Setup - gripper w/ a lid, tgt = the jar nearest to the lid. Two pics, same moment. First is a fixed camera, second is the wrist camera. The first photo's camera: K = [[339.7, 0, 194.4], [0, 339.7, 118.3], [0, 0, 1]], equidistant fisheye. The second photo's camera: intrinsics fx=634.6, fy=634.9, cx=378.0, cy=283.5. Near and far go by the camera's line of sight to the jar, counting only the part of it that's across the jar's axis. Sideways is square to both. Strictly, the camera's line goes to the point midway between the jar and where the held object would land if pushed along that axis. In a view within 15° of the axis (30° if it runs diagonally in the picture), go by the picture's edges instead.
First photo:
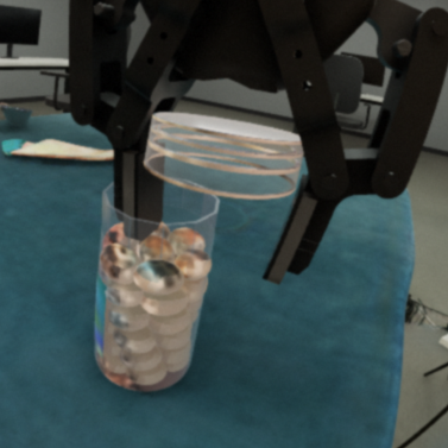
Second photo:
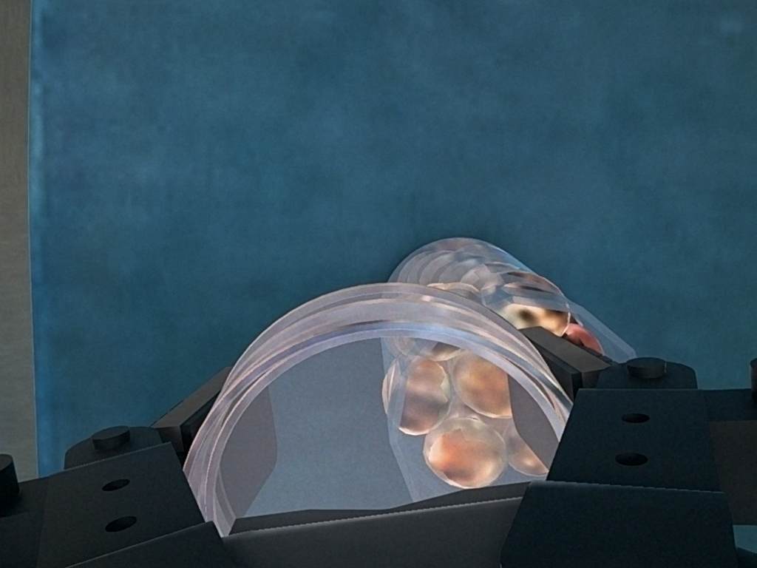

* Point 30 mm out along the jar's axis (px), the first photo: (168, 126)
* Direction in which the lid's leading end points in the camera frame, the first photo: [-0.16, 0.98, 0.09]
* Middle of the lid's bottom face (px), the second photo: (390, 455)
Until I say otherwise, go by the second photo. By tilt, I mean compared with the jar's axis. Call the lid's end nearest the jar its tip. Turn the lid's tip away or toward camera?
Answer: away
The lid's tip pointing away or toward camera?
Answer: toward
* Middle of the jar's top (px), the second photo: (522, 427)
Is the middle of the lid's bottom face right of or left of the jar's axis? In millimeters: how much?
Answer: Left, 22.3 mm
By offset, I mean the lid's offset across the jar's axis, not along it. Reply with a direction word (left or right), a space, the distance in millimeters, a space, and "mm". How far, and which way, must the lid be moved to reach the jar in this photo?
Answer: right 22.3 mm
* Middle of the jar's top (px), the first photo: (161, 196)
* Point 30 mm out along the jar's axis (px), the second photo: (577, 505)
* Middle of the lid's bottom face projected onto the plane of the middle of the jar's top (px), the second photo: (386, 415)
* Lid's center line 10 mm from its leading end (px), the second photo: (394, 490)
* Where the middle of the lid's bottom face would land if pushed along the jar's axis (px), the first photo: (213, 217)
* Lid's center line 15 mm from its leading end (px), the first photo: (227, 132)
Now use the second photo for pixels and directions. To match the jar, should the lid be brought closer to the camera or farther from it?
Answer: Farther
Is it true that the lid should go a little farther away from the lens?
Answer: Yes
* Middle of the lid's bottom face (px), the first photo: (219, 173)
